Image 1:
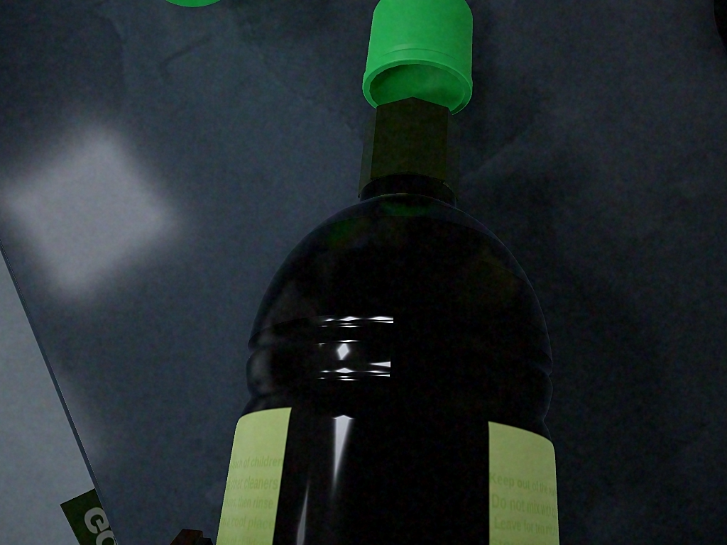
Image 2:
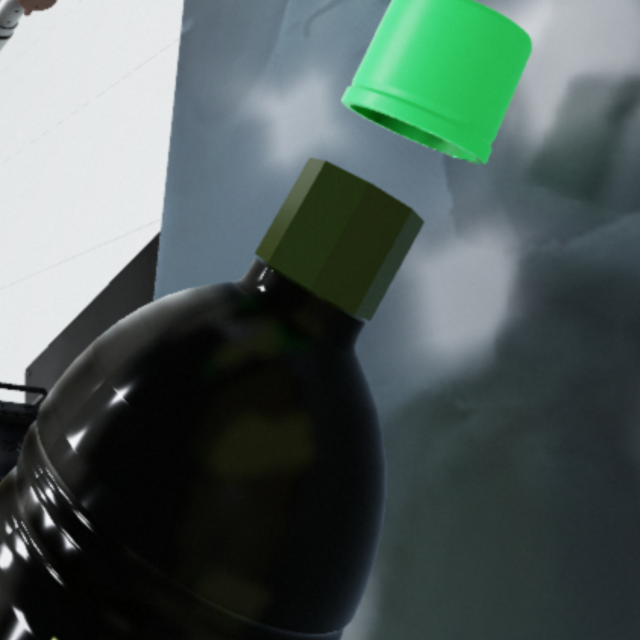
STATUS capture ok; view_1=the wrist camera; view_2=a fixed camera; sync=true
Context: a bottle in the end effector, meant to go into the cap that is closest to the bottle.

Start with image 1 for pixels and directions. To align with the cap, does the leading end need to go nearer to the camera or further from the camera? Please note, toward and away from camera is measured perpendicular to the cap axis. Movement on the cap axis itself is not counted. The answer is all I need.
further
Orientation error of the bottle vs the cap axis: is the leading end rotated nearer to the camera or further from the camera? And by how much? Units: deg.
further, 7°
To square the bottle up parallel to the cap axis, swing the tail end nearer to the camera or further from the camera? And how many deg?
further, 7°
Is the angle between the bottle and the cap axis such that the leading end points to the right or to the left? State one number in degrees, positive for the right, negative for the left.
-1
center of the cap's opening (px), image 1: (416, 92)
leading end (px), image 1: (412, 128)
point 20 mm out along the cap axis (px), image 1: (411, 158)
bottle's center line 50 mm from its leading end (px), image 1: (401, 306)
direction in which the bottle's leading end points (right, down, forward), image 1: [0.08, -0.91, 0.40]
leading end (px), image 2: (366, 188)
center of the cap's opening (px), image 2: (411, 132)
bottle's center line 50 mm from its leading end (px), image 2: (236, 423)
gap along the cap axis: 13.7 mm
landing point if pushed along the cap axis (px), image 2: (395, 124)
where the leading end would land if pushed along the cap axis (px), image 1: (416, 83)
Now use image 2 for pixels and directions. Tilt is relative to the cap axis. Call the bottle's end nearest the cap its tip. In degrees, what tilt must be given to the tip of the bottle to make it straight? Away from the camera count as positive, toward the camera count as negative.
-6°
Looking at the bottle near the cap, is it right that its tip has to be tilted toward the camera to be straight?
Yes
